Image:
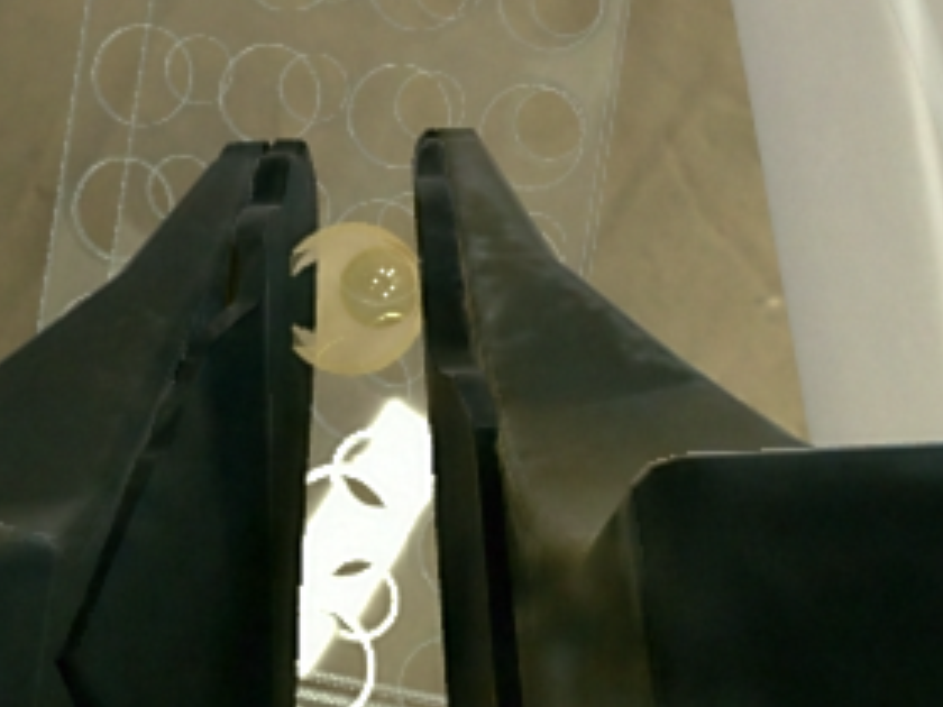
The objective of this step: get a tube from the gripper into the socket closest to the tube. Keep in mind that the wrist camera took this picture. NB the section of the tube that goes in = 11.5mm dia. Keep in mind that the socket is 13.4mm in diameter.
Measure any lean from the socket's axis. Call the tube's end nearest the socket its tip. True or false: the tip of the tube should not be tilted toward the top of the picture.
False
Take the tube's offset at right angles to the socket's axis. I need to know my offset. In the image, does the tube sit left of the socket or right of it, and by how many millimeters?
Right of it, 4 mm
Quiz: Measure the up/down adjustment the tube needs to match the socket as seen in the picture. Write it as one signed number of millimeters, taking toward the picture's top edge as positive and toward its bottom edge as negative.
+2 mm
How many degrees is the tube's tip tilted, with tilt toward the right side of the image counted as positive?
-9°
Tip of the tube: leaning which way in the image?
Left
